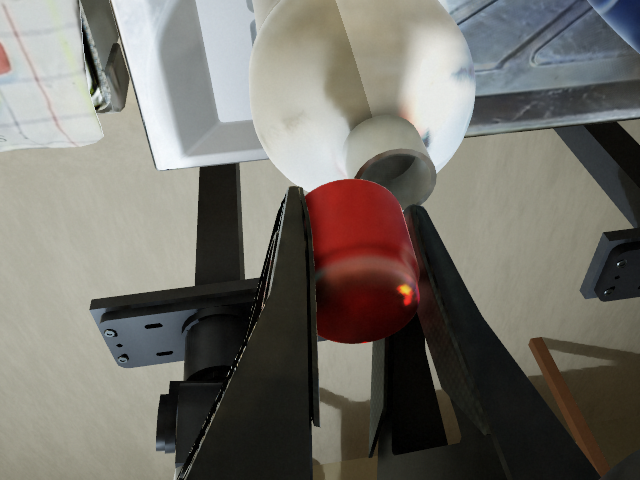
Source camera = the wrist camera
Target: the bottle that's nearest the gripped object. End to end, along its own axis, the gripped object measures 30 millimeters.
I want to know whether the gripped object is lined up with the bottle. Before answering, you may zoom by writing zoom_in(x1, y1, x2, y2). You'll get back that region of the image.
zoom_in(130, 50, 480, 400)
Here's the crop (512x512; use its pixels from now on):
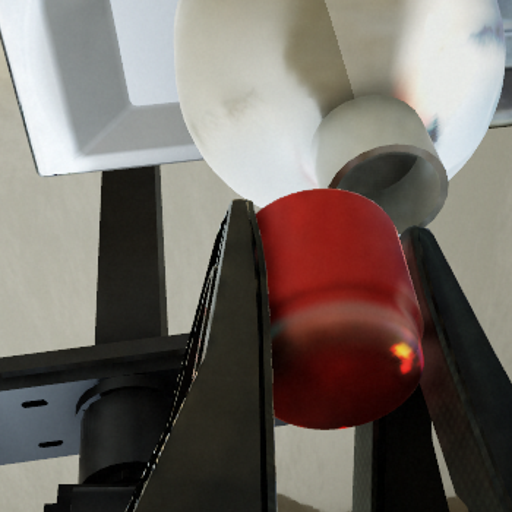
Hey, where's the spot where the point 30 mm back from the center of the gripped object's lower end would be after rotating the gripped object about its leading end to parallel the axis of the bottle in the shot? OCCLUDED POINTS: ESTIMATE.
[349, 383]
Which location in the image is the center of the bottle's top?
[386, 197]
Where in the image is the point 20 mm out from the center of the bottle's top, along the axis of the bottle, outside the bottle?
[415, 273]
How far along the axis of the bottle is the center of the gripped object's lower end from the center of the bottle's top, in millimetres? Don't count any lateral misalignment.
8.3 mm
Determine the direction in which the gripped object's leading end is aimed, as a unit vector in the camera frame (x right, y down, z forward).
[-0.09, -0.69, 0.72]
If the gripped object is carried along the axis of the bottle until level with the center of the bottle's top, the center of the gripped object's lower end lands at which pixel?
[307, 218]
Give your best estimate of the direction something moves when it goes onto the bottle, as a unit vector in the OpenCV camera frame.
[-0.13, -0.68, 0.73]
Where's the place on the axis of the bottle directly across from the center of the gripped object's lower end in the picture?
[397, 226]
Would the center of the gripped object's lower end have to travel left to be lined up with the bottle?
No
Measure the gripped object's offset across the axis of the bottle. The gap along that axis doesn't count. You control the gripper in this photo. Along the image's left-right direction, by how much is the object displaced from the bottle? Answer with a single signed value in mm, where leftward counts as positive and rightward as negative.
+14.5 mm
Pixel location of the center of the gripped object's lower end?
[315, 248]
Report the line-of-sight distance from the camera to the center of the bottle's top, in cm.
14.7 cm
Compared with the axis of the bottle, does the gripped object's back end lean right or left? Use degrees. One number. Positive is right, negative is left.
-3
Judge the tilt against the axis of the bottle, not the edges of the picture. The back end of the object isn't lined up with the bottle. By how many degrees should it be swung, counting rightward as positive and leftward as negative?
+3°
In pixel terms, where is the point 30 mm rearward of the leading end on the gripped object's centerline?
[340, 386]
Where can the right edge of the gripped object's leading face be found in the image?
[395, 226]
